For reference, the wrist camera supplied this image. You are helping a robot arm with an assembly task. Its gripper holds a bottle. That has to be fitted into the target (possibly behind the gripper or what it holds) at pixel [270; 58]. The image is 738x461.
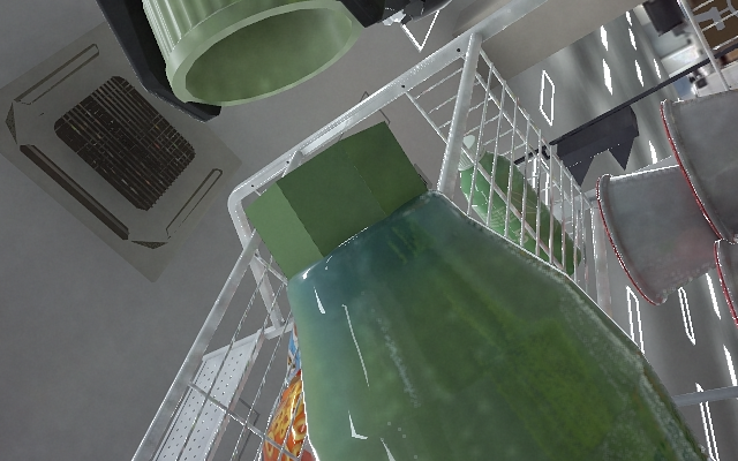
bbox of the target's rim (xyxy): [185, 5, 351, 101]
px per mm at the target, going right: 6.2
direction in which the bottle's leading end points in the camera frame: [-0.54, -0.84, 0.00]

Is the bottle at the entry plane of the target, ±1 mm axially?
no
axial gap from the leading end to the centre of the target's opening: 19.4 mm
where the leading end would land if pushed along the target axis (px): (270, 58)

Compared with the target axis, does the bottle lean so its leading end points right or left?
left

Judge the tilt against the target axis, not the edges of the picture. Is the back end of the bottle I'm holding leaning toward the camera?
No.

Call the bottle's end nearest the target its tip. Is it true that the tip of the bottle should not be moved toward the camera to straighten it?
Yes

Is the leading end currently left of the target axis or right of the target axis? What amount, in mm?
0.0 mm

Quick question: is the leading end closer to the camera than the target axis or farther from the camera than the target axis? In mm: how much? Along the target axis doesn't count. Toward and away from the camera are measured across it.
closer, 0.1 mm
